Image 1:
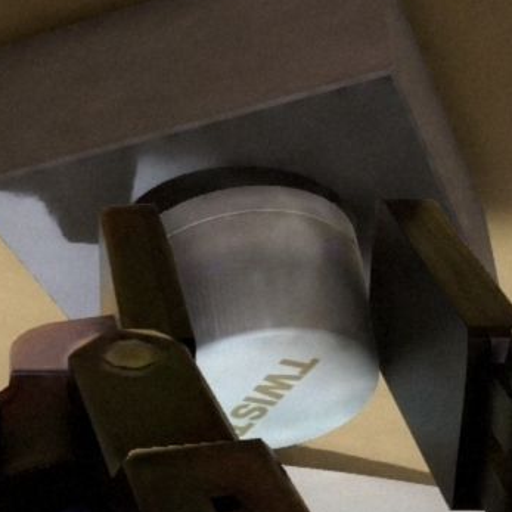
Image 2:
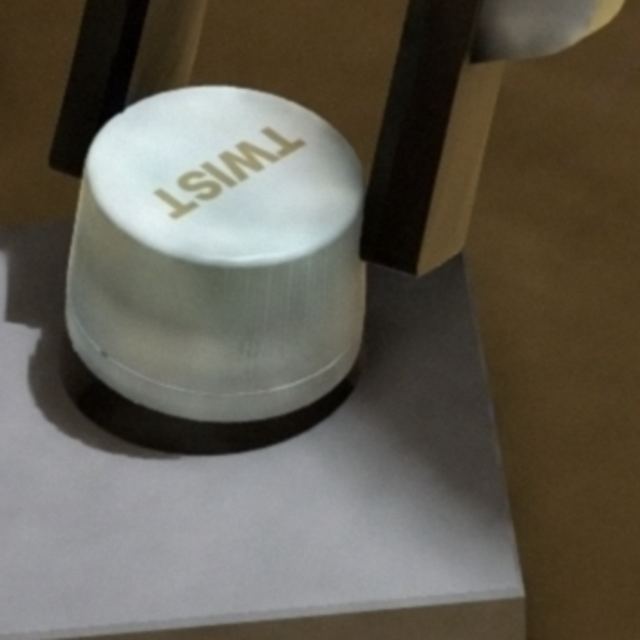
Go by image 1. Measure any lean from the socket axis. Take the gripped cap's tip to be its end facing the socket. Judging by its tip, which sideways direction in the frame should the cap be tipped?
Right

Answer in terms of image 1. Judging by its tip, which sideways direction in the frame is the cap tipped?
Left

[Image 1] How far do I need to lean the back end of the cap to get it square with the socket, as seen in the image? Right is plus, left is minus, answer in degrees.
-7°

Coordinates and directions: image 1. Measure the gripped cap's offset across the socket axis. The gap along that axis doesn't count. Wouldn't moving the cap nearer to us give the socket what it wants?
No

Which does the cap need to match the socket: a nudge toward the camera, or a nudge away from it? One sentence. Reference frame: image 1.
It needs a nudge away from the camera.

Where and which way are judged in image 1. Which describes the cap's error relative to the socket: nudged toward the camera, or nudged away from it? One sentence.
It's nudged toward the camera.
